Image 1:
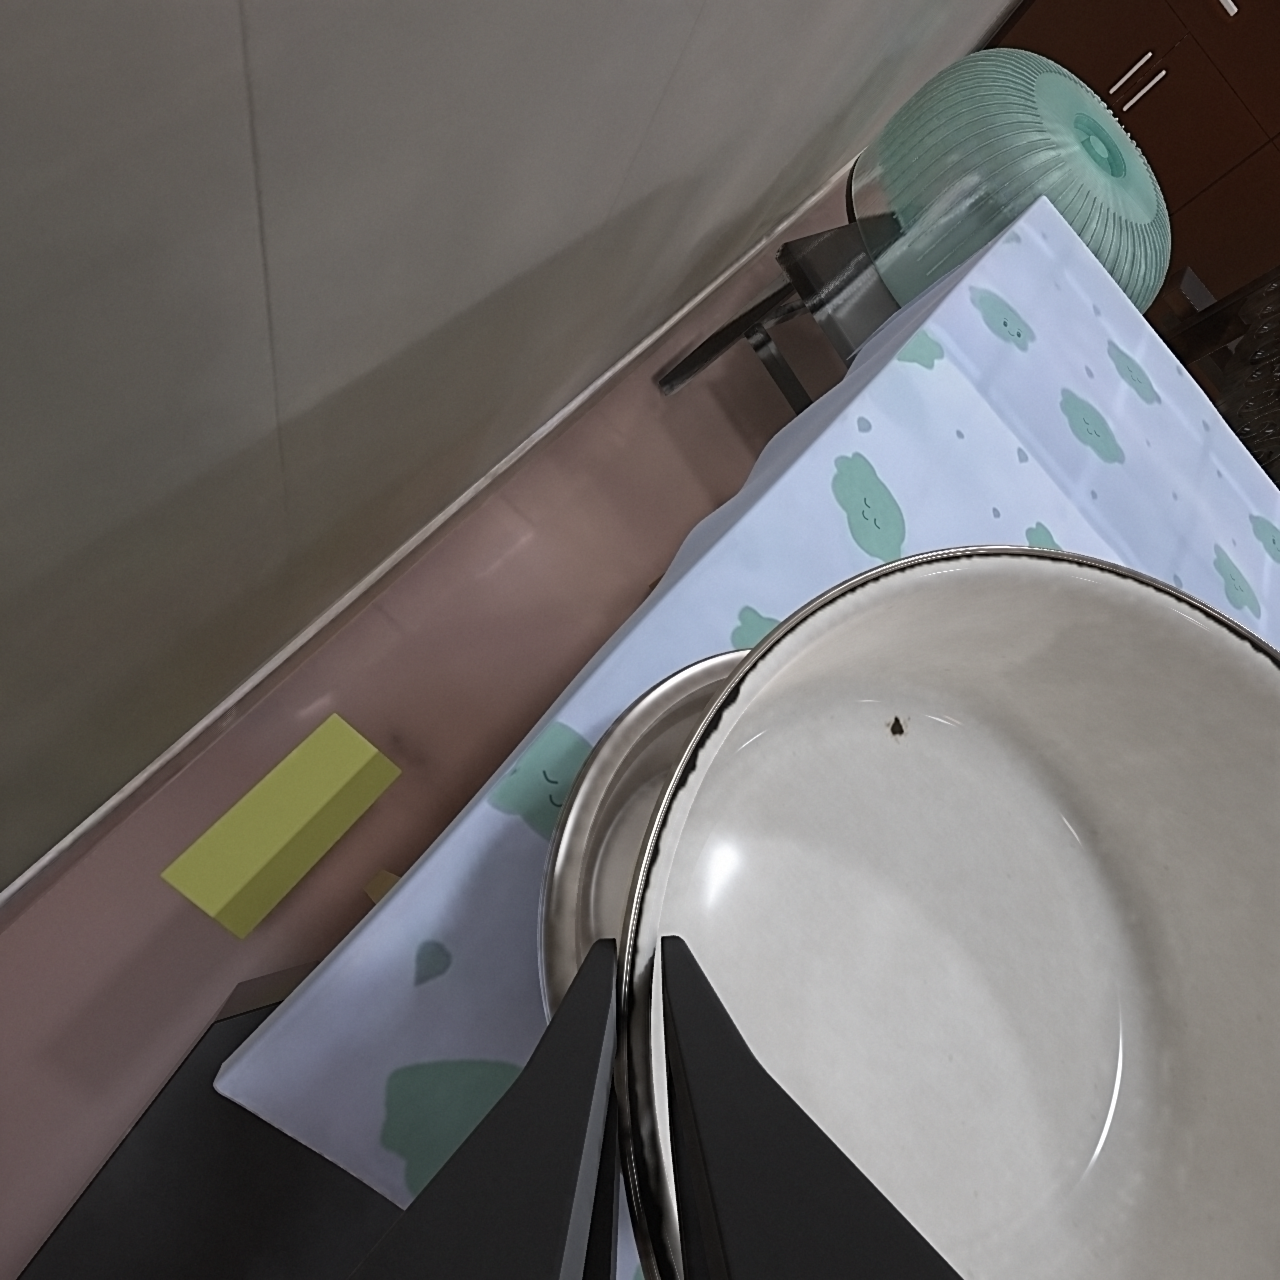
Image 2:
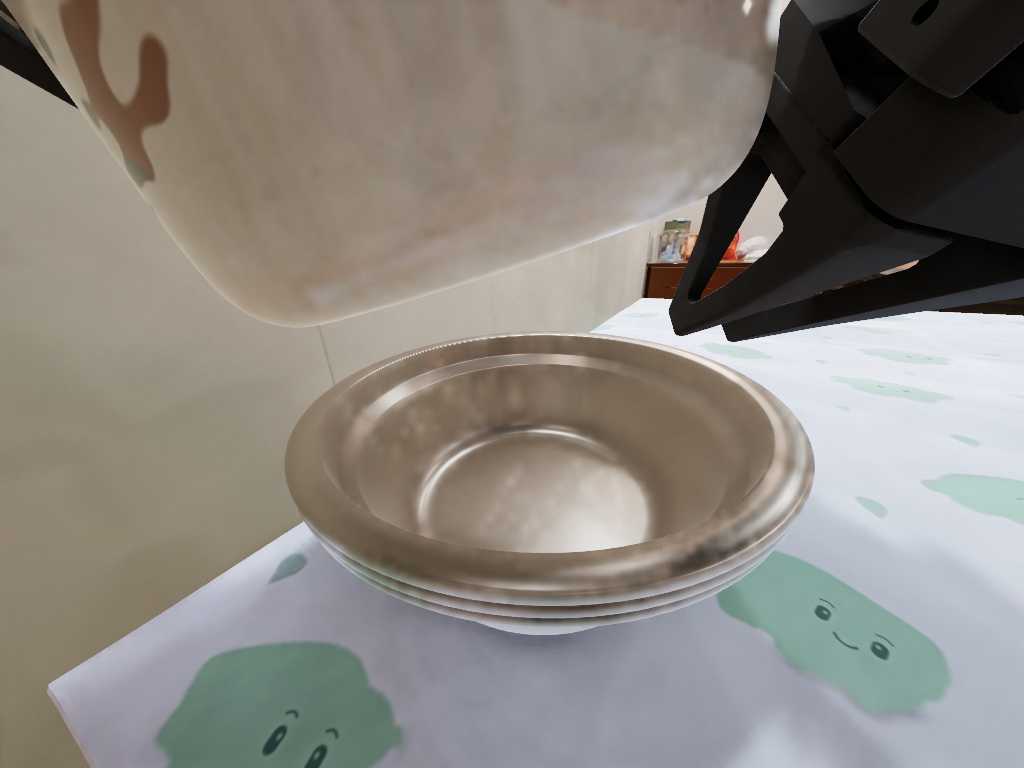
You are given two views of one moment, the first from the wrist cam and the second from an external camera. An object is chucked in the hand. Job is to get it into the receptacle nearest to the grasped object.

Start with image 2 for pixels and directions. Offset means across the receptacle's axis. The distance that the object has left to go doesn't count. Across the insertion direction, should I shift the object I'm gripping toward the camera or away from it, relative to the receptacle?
I should shift it away from the camera.
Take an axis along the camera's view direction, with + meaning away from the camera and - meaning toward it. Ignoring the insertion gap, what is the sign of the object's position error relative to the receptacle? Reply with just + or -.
-
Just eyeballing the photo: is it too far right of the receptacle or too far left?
It's too far left.
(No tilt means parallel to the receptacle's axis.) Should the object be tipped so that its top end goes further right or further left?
right
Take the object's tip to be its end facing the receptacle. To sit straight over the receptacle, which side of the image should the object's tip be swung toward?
Left
